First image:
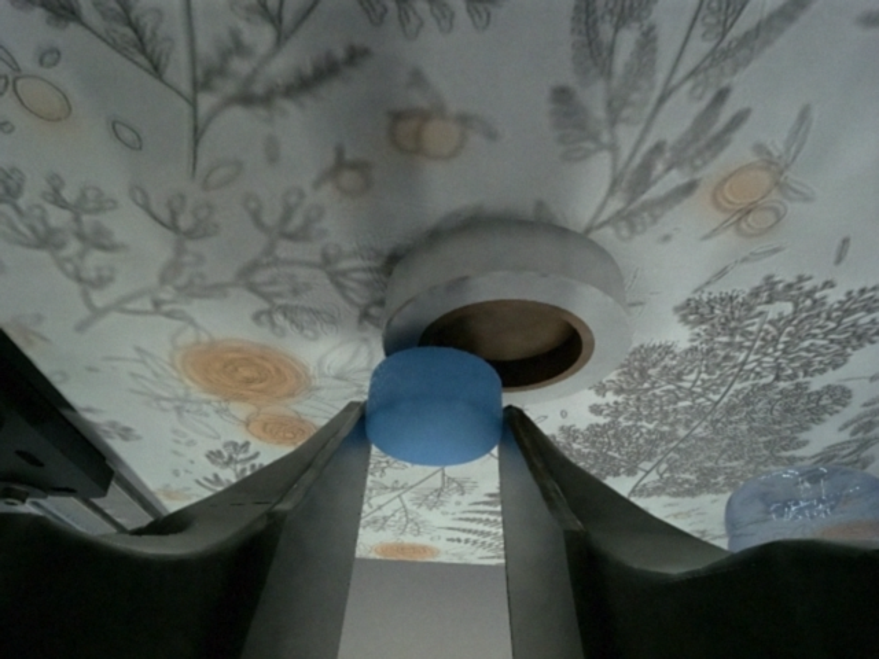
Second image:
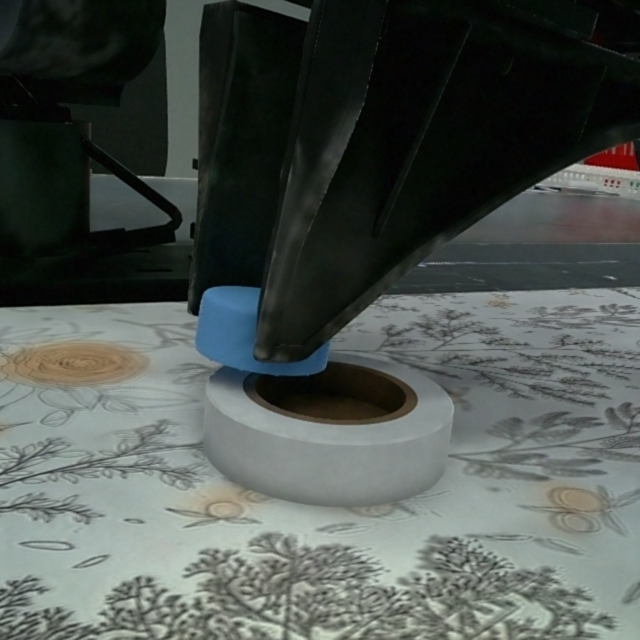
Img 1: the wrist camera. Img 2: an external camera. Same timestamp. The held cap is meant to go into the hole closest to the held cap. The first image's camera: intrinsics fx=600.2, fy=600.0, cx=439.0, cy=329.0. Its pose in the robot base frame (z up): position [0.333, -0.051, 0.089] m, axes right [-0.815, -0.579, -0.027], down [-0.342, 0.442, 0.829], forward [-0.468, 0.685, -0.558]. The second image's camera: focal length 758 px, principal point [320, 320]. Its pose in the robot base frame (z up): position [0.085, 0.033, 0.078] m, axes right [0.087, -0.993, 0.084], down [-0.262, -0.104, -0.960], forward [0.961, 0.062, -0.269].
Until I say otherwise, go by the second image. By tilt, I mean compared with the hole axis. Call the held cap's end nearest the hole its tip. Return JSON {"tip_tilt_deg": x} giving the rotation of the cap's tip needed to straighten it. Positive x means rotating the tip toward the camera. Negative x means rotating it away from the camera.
{"tip_tilt_deg": -3.9}
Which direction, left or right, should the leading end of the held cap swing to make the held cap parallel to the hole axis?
right
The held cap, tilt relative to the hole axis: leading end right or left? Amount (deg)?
left, 5.3 deg
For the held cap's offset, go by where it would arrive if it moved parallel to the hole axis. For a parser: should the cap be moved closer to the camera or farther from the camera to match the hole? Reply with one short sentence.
It should be moved closer to the camera.
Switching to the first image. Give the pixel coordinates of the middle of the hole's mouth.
[505, 351]
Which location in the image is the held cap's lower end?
[435, 386]
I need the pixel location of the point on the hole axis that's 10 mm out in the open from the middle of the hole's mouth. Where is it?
[506, 389]
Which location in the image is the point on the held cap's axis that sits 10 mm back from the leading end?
[433, 421]
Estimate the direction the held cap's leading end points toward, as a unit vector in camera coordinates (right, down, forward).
[0.04, -0.76, 0.65]
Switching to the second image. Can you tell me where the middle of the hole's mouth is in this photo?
[330, 389]
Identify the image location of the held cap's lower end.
[260, 355]
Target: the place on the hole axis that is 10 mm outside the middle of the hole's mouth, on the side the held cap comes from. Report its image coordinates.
[334, 349]
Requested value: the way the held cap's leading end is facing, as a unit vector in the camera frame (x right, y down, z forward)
[-0.17, 0.96, 0.20]
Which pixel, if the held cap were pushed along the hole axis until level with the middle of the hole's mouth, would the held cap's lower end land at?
[259, 371]
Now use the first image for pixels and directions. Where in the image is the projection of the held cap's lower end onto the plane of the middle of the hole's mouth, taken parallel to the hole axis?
[436, 372]
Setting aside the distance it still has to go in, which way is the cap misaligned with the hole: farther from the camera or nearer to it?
Farther
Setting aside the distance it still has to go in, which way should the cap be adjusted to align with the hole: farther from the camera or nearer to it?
Nearer
